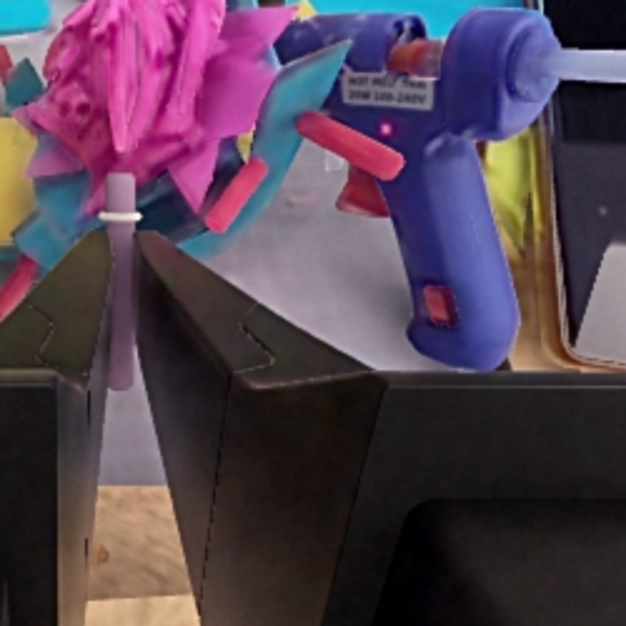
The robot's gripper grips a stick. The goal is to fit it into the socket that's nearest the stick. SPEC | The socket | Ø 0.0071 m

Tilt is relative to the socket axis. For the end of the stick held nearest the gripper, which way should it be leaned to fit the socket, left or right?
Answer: right

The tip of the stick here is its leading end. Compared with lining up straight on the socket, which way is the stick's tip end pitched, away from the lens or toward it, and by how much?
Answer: Away from the lens, 5°

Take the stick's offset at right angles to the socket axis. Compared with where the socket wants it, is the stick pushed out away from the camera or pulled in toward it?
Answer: Pushed out
